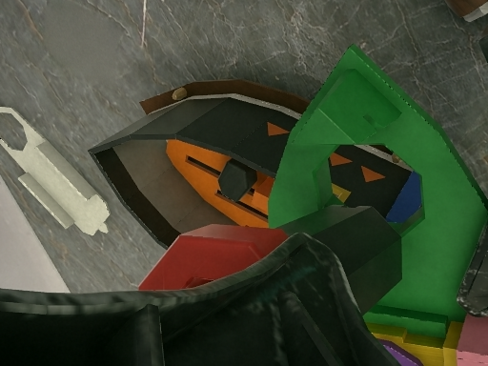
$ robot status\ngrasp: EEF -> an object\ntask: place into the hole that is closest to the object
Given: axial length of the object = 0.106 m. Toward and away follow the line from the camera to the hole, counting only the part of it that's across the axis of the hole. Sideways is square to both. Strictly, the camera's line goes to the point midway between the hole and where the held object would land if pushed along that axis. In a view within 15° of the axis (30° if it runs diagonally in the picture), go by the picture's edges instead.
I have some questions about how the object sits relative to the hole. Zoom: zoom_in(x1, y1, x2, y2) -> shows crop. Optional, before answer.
zoom_in(218, 96, 488, 366)
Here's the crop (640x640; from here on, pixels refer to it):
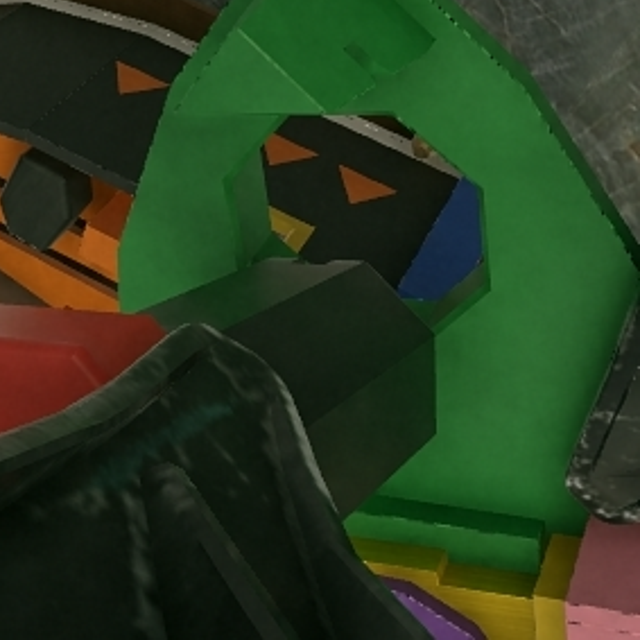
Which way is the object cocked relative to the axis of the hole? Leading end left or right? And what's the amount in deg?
right, 11 deg
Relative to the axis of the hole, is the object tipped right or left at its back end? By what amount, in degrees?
left, 11 deg
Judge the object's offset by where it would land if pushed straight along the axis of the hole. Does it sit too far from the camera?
Yes.
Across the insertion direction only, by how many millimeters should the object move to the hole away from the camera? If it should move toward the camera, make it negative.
-19.0 mm
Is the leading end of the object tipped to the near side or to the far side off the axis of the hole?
far side
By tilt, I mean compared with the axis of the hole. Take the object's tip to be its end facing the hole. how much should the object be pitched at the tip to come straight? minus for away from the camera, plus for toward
+16°
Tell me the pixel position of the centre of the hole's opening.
[352, 233]
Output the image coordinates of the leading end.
[327, 369]
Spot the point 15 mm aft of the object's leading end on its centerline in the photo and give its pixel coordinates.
[296, 389]
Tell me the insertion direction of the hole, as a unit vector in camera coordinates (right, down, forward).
[0.47, -0.44, 0.76]
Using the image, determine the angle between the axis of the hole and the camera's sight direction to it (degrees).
33 deg
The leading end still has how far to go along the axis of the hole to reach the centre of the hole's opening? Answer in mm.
12.7 mm
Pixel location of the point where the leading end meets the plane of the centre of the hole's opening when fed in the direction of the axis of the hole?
[349, 332]
